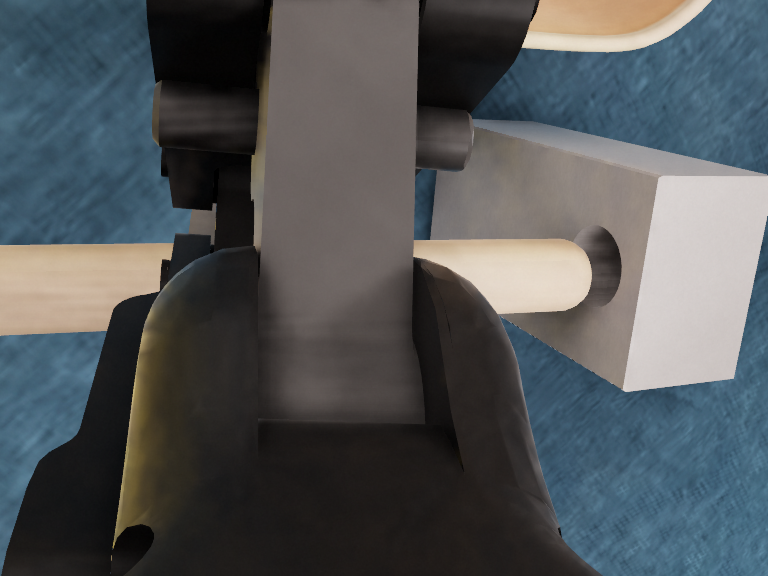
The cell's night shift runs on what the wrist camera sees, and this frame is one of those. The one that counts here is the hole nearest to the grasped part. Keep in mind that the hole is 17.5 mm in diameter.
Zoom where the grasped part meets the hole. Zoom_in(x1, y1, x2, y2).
zoom_in(470, 190, 640, 360)
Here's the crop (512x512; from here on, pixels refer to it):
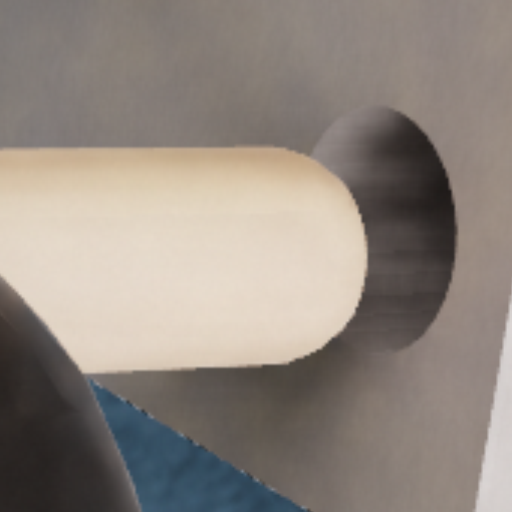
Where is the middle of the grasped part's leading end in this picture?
[331, 253]
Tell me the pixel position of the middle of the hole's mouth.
[373, 230]
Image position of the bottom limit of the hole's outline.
[379, 355]
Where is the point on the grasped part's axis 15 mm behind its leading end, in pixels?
[146, 259]
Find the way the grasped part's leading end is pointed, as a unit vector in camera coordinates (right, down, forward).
[0.92, -0.03, 0.39]
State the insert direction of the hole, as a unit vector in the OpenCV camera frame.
[0.91, -0.05, 0.42]
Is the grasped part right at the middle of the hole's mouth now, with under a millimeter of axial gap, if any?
No
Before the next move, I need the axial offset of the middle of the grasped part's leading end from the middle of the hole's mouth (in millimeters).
3.4 mm
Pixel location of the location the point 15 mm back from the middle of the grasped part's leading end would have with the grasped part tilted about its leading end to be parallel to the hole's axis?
[150, 263]
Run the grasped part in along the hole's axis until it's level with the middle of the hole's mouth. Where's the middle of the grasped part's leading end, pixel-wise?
[370, 251]
